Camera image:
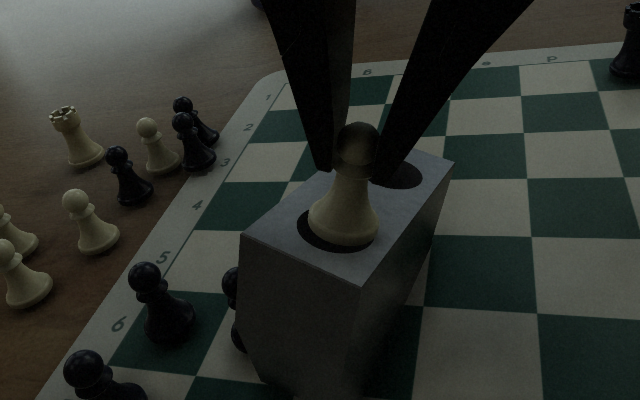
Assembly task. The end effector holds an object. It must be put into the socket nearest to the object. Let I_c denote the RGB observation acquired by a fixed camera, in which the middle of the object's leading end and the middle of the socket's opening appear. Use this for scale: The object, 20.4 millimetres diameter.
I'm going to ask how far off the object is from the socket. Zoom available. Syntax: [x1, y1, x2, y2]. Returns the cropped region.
[250, 80, 440, 270]
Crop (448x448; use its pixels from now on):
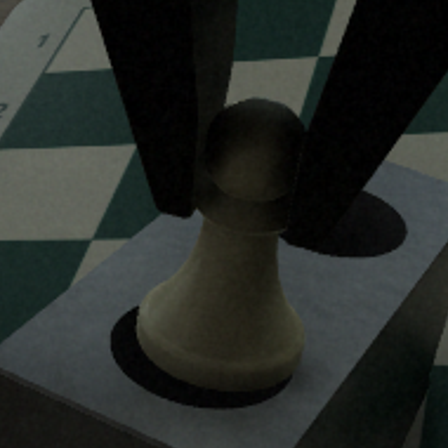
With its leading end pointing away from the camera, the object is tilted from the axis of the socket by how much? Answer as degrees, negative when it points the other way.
0
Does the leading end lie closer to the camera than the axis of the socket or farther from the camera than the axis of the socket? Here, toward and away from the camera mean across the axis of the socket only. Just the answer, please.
Farther
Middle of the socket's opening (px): (202, 349)
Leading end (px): (218, 344)
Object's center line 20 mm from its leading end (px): (245, 202)
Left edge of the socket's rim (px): (111, 332)
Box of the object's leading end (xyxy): [135, 297, 300, 396]
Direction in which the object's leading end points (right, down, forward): [-0.13, 0.83, 0.54]
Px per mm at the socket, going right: 8.2
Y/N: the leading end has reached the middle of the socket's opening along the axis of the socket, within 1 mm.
Yes
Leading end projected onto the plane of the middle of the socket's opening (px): (218, 344)
